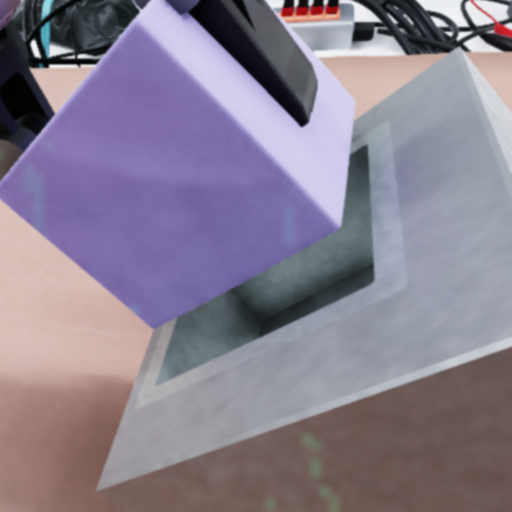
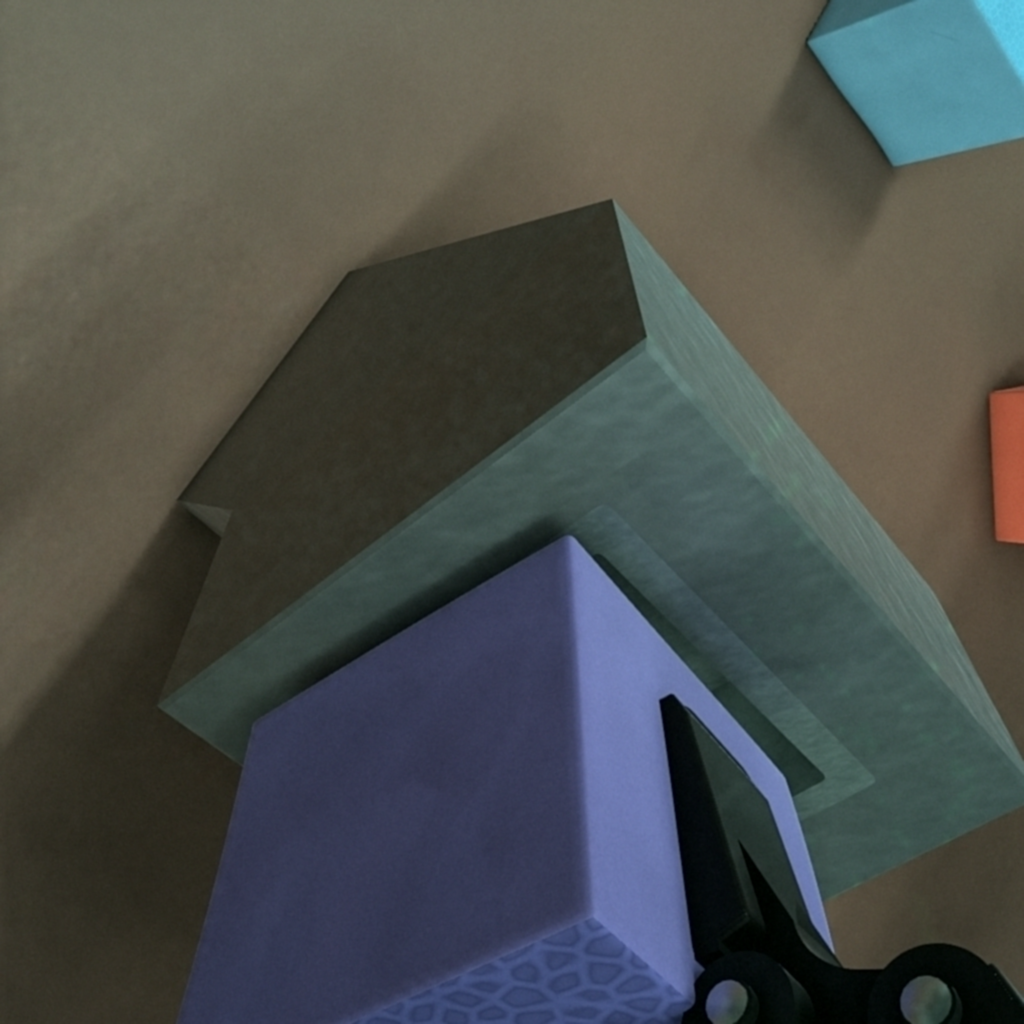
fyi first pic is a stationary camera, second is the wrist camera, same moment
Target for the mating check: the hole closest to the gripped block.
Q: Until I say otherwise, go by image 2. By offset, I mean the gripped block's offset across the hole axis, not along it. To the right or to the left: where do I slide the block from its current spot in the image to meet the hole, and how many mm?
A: To the right, 7.2 mm
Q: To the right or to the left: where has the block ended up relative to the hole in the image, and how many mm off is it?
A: To the left, 7.2 mm
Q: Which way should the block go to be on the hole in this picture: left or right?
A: right
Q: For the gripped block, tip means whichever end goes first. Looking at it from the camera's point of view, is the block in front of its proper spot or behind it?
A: front
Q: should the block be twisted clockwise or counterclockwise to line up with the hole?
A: counterclockwise
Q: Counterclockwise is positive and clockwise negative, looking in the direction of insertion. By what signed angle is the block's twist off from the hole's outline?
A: -3.9°
